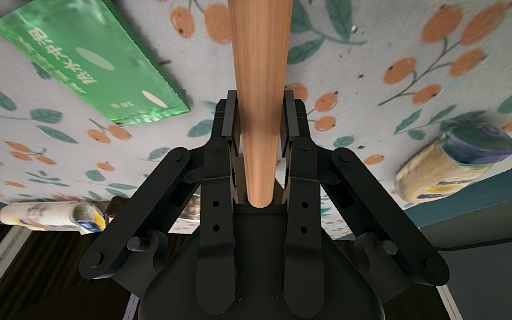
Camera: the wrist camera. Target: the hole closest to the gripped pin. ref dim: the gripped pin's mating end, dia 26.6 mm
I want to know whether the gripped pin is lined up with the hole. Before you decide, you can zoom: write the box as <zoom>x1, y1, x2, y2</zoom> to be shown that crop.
<zoom>190, 140, 290, 240</zoom>
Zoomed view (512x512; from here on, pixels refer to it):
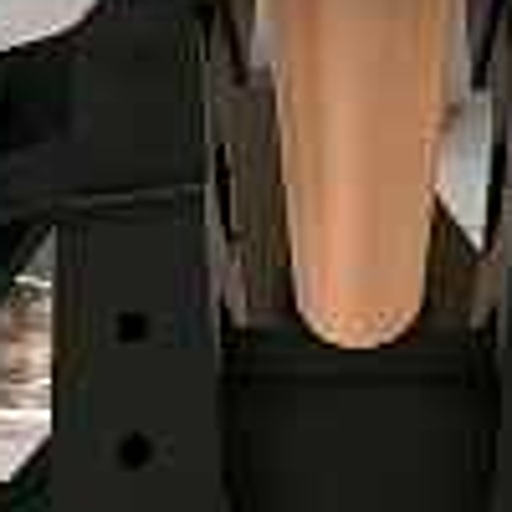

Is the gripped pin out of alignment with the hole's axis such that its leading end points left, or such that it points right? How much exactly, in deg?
3° left

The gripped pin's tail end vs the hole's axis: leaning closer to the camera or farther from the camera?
farther
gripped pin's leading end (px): [358, 291]
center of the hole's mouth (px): [351, 299]
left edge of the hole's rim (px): [282, 306]
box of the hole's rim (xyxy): [282, 237, 419, 366]
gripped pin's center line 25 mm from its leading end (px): [358, 221]
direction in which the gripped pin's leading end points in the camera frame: [0.02, 0.67, 0.74]
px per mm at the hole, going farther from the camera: 4.5
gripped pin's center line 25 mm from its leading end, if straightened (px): [353, 237]
